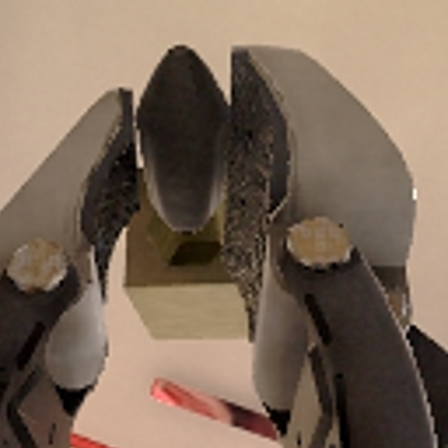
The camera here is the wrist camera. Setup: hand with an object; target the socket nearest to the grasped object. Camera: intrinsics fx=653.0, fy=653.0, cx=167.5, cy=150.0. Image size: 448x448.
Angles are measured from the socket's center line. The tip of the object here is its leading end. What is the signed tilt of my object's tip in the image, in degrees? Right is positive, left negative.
-8°
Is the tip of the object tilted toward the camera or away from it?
toward
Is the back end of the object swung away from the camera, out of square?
Yes
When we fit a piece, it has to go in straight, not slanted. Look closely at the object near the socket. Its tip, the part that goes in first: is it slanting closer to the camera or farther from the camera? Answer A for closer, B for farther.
A
